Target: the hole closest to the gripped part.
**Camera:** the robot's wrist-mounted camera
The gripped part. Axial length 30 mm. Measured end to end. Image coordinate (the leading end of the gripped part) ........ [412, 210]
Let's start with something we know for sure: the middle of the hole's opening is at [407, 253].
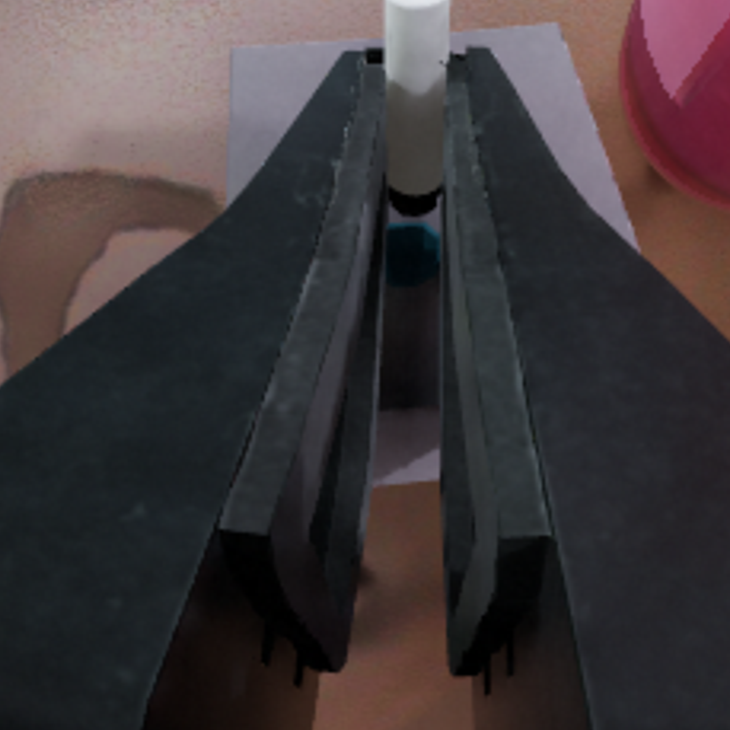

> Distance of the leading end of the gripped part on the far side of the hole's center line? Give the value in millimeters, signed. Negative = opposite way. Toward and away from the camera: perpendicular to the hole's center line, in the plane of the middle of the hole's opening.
+1.8
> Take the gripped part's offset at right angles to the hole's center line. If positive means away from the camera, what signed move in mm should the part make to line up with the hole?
-1.8 mm
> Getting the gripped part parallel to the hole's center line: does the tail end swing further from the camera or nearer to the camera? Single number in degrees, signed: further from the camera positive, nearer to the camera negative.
-12.9
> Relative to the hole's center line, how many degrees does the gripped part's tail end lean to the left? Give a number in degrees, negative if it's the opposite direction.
+0.6
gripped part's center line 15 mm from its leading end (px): [414, 111]
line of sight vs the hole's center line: 31.4 degrees
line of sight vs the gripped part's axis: 47.1 degrees
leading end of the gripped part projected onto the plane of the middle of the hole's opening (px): [412, 241]
